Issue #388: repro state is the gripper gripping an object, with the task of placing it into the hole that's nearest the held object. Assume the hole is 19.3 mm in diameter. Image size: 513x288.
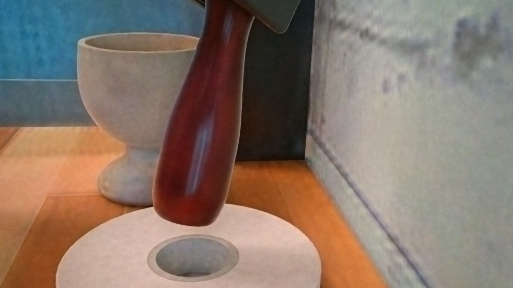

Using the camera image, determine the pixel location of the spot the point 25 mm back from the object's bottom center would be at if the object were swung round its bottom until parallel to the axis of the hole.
(182, 121)
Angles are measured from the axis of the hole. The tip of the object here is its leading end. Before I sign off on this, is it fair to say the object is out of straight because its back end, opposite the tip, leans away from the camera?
Yes
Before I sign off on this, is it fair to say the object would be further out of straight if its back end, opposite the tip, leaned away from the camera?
Yes
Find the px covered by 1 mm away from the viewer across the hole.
2.0
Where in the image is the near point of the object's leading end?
(185, 226)
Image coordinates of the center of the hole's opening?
(193, 256)
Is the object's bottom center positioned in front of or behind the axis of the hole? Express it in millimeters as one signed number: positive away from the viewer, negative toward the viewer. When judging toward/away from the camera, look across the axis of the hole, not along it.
0.4
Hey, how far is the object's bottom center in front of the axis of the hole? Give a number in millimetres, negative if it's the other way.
-0.4
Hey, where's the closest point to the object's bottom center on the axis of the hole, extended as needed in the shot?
(193, 216)
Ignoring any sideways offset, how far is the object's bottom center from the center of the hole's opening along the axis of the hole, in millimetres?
11.6 mm
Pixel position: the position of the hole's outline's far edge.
(193, 238)
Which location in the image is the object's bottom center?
(184, 216)
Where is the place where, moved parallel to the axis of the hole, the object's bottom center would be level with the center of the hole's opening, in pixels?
(185, 255)
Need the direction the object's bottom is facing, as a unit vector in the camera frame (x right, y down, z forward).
[-0.24, 0.96, 0.15]
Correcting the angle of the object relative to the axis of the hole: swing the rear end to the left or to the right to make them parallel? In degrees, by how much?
13 deg left
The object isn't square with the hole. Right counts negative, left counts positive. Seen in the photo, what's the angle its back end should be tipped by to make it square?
13°
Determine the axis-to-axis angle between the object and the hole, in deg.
16
